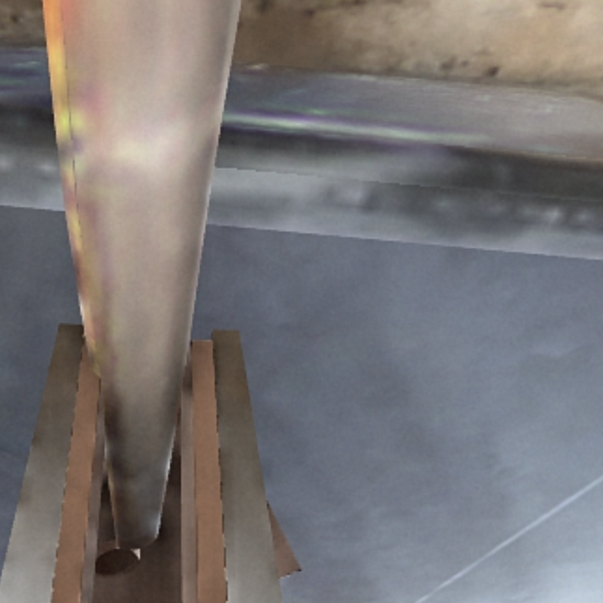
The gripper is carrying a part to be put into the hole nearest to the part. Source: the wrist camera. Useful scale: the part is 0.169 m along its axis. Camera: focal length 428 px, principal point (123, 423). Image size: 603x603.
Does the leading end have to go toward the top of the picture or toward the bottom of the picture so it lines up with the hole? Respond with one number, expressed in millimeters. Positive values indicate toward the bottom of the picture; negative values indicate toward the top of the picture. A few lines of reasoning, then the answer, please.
Leading end at (136, 540), hole at (114, 557)
Gap along the axis ≈ 0.1 mm
Pushed straight in, it lands at (136, 541)
Its miss has a component of 16.1 px toward the top of the picture
Scale that way ≈ 4.01 px/mm
Offset = 16.1 / 4.01 = 4.0 mm
Answer: 4.0
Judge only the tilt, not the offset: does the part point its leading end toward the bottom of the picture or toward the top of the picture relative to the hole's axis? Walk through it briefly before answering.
Leading end at (136, 540)
50 mm back along its center line: (143, 416)
If it were straight, that would be at (149, 470)
The difference has a component of 56.6 px toward the top of the picture
At about 5.7 px/mm, that's 56.6 / 5.7 = 9.9 mm
Its back end leans asin(9.9 / 50) = 11° that way, so its leading end points toward the bottom of the picture
Answer: Down
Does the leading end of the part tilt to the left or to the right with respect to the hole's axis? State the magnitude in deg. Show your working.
Leading end at (136, 540)
50 mm back along its center line: (143, 416)
If it were straight, that would be at (149, 470)
The difference has a component of 4.1 px to the left
At about 6.26 px/mm, that's 4.1 / 6.26 = 0.7 mm
Its back end leans asin(0.7 / 50) = 1° that way, so its leading end points to the right
Answer: Right, 1°
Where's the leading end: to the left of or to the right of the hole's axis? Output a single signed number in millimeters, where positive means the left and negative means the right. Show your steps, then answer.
Leading end at (136, 540), hole at (114, 557)
Gap along the axis ≈ 0.1 mm
Pushed straight in, it lands at (136, 541)
Its miss has a component of 22.3 px to the right
Scale that way ≈ 3.92 px/mm
Offset = 22.3 / 3.92 = 5.7 mm
Answer: -5.7
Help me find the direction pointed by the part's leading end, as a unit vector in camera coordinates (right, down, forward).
[0.00, 0.63, 0.78]
